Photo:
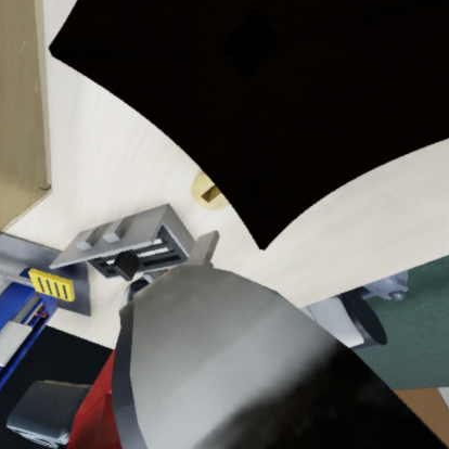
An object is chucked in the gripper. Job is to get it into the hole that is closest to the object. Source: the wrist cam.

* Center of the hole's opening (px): (212, 192)
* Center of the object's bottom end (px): (210, 232)
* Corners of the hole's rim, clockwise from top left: (200, 196), (217, 182), (225, 189), (208, 203)
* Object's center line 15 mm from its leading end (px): (200, 255)
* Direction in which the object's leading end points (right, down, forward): [0.31, -0.59, 0.75]
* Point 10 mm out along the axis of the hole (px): (210, 201)
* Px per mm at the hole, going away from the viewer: 1.2
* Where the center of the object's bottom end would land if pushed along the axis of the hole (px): (217, 191)
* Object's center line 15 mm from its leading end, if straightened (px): (206, 256)
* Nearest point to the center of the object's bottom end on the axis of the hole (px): (204, 233)

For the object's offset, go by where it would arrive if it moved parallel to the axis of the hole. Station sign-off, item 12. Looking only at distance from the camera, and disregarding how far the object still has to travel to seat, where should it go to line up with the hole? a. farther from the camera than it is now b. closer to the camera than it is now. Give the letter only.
a

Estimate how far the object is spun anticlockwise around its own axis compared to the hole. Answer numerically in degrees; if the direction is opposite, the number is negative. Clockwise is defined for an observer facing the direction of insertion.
-8

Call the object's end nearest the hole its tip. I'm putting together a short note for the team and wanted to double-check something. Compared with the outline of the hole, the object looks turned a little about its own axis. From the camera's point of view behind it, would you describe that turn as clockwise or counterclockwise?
Clockwise

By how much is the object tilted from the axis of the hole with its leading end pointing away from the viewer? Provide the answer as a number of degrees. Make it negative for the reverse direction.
-2

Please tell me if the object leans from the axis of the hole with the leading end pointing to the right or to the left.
Right
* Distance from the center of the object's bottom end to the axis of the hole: 3.5 mm
